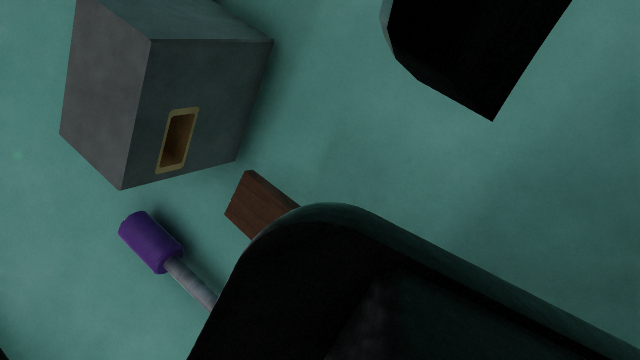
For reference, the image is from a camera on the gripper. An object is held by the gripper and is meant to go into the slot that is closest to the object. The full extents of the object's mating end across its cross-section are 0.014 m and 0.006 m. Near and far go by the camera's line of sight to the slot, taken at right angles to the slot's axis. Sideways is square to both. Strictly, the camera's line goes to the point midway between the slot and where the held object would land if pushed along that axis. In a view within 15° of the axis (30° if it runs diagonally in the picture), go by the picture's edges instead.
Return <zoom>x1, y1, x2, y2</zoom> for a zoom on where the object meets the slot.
<zoom>140, 90, 300, 250</zoom>
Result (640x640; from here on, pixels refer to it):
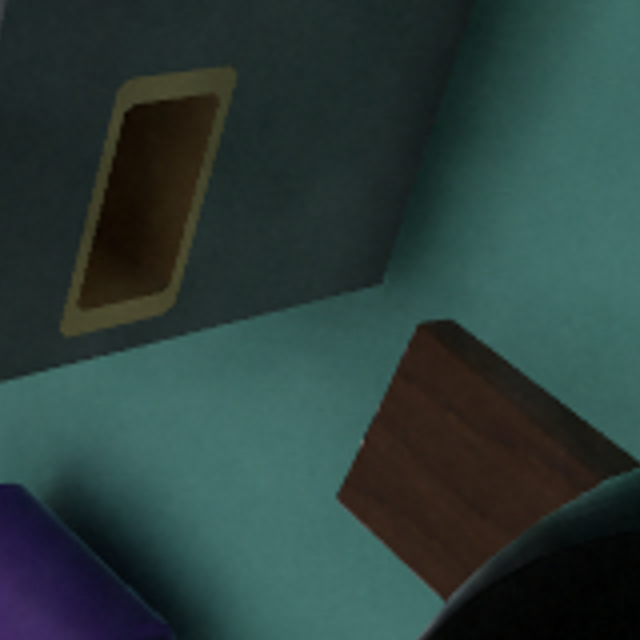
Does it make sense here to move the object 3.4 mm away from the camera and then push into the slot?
No. That move goes the wrong way. Turn the object 8.7 degrees counterclockwise, as seen from its tail end. Move the object 3.4 mm toward the camera. Then guide it straight in.
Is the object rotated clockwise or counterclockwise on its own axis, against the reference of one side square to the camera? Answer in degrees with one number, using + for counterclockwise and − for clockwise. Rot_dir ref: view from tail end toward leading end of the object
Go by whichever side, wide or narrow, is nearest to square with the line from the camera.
29.9
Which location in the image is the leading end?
(389, 407)
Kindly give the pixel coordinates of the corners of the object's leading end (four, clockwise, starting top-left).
(414, 317), (451, 313), (366, 492), (328, 500)
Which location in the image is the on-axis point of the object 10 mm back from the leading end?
(499, 499)
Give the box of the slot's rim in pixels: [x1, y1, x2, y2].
[75, 91, 222, 313]
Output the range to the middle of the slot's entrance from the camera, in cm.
14.3 cm
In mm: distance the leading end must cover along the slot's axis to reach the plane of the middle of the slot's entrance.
22.0 mm
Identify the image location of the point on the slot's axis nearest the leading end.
(371, 386)
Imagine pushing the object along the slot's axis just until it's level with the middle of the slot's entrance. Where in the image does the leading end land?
(170, 226)
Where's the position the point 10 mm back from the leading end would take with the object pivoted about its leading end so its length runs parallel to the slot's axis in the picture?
(499, 498)
